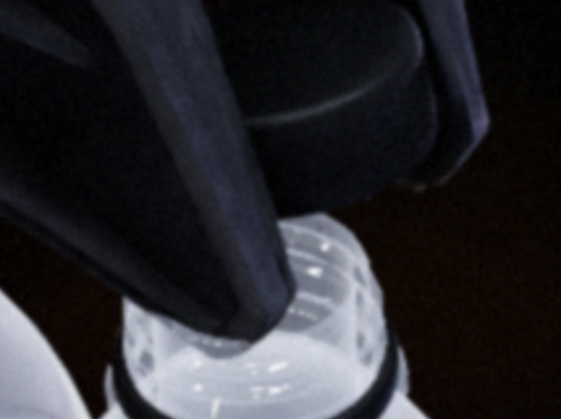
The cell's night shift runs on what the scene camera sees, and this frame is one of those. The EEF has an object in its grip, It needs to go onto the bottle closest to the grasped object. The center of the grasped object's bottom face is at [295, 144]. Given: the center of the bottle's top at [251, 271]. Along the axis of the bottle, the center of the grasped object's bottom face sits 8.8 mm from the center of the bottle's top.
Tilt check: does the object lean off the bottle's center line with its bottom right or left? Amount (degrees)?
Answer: right, 8°

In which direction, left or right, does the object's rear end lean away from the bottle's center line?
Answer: left

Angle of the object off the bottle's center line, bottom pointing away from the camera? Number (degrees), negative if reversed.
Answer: -8

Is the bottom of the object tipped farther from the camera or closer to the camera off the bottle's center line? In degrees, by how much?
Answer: closer, 8°

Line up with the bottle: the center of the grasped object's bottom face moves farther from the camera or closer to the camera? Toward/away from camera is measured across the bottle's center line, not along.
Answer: closer

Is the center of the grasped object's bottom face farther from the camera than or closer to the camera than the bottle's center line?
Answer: farther

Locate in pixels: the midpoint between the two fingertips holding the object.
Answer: [395, 194]

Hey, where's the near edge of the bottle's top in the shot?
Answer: [253, 349]

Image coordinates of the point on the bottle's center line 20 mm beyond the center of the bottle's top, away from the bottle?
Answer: [244, 119]

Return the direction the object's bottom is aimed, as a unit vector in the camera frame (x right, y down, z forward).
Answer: [0.21, 0.85, 0.49]

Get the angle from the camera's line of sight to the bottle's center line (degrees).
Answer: 50°

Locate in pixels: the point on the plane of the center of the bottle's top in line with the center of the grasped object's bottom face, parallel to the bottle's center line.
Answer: [297, 210]

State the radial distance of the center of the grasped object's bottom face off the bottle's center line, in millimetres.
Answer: 11.3 mm
